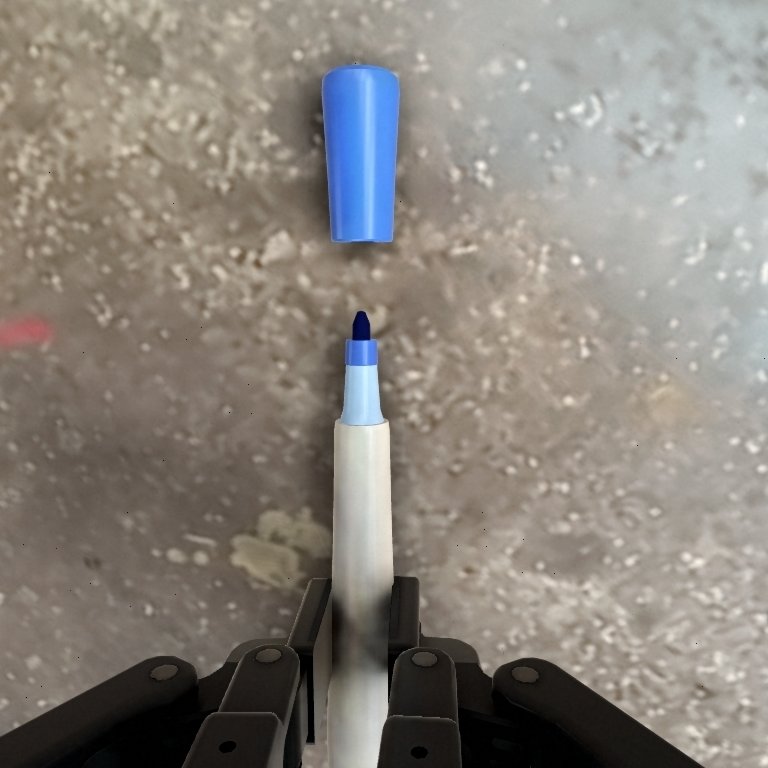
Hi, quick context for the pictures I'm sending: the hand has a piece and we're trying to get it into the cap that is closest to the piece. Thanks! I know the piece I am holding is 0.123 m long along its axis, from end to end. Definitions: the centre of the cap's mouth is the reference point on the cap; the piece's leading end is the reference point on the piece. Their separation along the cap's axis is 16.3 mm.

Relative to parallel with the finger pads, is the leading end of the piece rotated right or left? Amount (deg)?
1° right

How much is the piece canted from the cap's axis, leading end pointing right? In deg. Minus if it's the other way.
0

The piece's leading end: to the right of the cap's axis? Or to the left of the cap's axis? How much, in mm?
0.4 mm left

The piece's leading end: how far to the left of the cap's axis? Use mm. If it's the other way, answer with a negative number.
0.4

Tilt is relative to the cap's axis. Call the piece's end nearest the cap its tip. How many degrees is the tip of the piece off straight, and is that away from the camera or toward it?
5°, away from the camera

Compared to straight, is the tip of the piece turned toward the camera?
No

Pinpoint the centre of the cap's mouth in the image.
(362, 241)

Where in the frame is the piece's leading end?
(361, 310)

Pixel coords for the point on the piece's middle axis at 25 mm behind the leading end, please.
(361, 411)

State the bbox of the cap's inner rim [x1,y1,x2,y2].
[338, 241, 385, 242]

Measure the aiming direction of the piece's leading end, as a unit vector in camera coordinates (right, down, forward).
[0.00, -0.99, -0.13]

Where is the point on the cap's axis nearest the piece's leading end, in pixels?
(362, 309)

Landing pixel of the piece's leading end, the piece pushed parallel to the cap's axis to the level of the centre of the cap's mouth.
(360, 241)
